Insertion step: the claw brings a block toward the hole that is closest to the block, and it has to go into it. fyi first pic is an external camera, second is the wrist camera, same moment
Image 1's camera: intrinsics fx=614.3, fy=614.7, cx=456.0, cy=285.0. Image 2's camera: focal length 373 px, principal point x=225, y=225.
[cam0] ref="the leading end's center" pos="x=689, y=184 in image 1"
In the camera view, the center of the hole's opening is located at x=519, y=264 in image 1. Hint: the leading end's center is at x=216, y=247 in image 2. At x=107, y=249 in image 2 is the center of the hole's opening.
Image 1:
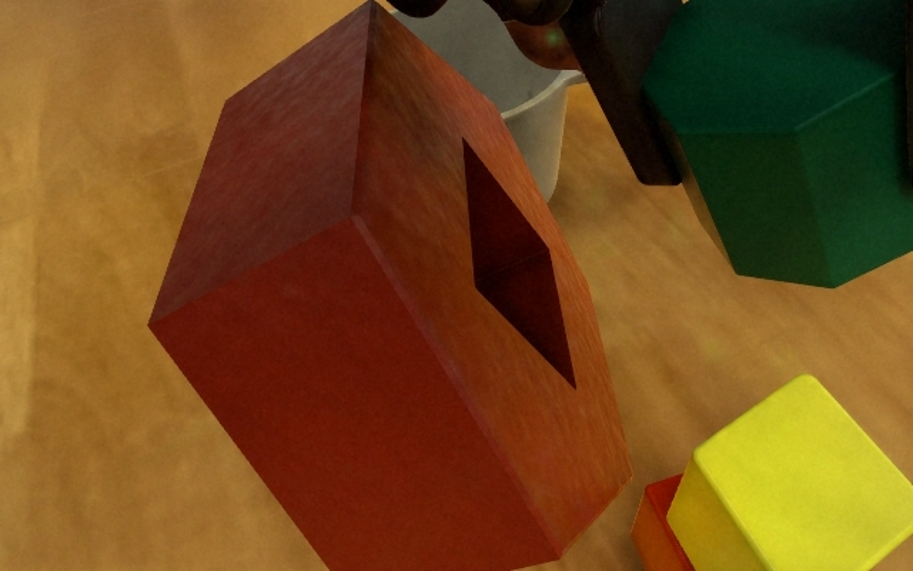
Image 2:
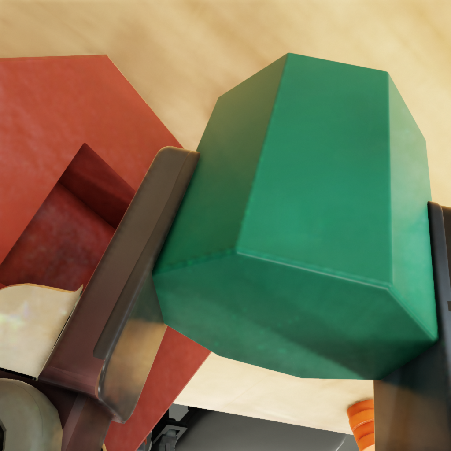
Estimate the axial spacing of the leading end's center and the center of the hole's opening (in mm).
34
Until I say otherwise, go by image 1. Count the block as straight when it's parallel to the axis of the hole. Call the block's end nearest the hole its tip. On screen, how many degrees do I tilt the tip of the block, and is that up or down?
6°, up
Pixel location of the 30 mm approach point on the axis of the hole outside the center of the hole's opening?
x=670, y=197
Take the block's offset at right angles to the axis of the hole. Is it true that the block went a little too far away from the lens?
No
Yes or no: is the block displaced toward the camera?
Yes
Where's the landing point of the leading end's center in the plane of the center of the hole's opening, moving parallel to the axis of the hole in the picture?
x=513, y=262
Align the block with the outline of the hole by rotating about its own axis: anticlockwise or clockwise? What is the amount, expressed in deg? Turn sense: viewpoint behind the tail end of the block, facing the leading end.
0°
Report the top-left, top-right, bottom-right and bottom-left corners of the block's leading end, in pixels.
x=631, y=74, x=679, y=137, x=741, y=282, x=696, y=217
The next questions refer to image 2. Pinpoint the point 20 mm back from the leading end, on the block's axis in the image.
x=303, y=223
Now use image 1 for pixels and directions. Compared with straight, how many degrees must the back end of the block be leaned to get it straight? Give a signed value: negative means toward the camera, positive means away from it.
-6°
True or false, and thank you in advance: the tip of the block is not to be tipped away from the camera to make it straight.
False
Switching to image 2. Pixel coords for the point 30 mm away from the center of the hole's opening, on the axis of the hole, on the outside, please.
x=200, y=232
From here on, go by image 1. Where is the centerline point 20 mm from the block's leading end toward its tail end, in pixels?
x=807, y=119
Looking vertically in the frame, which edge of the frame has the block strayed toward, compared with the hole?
The top edge
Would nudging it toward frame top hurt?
Yes
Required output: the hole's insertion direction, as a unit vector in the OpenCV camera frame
[-0.84, 0.37, 0.39]
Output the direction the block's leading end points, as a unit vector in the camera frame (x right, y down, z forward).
[-0.83, 0.48, 0.28]
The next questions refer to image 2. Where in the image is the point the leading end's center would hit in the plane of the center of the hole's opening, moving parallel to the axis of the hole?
x=107, y=263
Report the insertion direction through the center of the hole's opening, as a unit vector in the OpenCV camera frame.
[-0.82, 0.15, 0.56]
